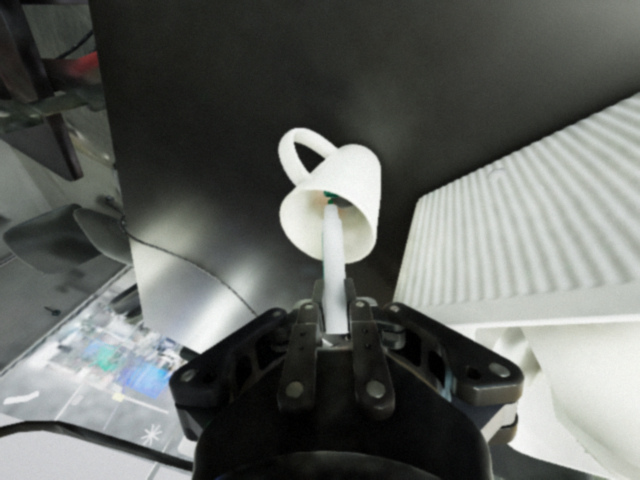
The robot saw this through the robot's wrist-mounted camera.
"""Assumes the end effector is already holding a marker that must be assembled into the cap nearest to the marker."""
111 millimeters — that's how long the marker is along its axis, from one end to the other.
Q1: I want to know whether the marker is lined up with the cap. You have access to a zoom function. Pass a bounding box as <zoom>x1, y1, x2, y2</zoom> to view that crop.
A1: <zoom>260, 170, 360, 270</zoom>
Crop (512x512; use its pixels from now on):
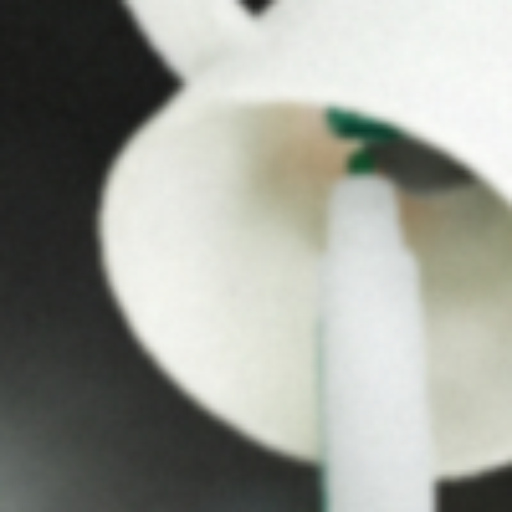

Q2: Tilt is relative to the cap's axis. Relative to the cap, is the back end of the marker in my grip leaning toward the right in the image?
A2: Yes

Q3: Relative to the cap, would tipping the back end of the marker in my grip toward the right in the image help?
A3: No

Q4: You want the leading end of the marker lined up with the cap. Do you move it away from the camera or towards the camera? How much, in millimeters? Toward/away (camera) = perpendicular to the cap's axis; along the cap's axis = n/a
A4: Hard to tell from this view: somewhere between 1.0 mm towards and 15.0 mm away. I'd look again from closer, or from another side.

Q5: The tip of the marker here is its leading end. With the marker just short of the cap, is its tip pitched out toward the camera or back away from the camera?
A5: Back away from the camera

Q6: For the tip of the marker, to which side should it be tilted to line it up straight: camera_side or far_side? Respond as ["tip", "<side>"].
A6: ["tip", "camera_side"]

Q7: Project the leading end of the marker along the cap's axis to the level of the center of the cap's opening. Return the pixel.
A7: [361, 124]

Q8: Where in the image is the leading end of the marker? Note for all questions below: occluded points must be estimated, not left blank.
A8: [360, 152]

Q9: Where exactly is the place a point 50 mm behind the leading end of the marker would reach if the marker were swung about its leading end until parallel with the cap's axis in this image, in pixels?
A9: [350, 434]

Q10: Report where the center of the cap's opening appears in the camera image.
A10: [371, 130]
